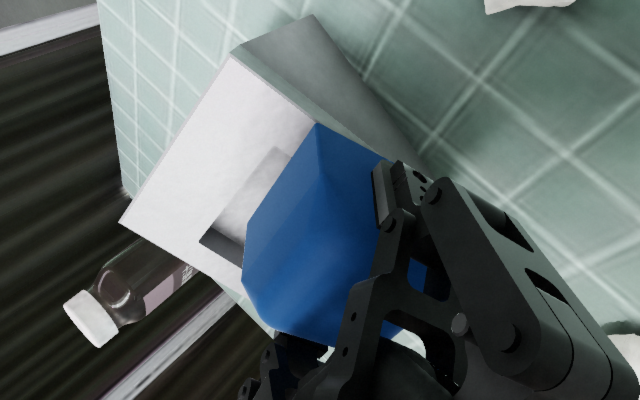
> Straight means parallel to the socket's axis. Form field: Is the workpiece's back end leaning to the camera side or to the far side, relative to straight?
The back end leans 10.4° to the far side.
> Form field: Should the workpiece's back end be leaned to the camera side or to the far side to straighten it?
The back end should be leaned 10.4° to the camera side.
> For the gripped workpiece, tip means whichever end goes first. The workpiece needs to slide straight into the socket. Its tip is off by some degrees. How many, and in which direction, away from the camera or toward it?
10.4 degrees, toward the camera.
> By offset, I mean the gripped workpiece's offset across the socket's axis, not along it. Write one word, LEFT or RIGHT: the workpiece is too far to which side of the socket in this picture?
RIGHT
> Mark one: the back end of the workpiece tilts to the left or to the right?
right
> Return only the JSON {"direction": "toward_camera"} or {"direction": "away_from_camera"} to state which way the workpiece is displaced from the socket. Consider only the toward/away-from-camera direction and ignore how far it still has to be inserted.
{"direction": "toward_camera"}
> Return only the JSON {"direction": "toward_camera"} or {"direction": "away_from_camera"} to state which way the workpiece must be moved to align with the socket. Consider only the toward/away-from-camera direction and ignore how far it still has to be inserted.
{"direction": "away_from_camera"}
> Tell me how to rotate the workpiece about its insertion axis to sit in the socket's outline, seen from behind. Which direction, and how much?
Clockwise, 6.2 degrees
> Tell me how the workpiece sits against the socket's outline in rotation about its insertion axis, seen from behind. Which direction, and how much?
Counterclockwise, 6.2 degrees
